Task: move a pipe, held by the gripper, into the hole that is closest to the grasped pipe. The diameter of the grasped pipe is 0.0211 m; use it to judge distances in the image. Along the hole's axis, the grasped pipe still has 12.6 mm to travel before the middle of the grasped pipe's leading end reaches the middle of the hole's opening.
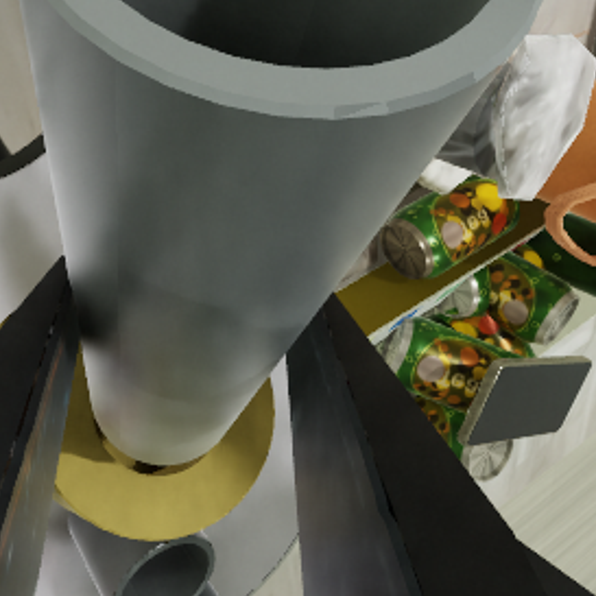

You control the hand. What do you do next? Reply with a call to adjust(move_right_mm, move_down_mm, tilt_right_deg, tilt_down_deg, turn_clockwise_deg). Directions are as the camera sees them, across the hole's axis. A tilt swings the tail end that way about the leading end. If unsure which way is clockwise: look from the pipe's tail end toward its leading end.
adjust(2.2, 1.0, 10, 7, 0)

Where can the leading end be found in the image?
(165, 389)

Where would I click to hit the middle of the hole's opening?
(160, 404)

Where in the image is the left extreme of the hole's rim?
(92, 402)

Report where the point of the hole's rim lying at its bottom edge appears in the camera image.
(158, 476)

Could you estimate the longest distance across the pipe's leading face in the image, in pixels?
147

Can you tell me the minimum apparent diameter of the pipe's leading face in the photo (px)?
145

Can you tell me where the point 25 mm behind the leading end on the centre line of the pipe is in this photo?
(178, 333)

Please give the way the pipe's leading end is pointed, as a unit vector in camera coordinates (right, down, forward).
[-0.11, 0.44, 0.89]

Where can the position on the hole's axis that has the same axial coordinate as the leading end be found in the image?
(179, 396)

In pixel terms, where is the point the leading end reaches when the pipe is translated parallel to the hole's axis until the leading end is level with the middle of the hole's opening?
(147, 398)

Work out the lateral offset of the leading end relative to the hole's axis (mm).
2.4
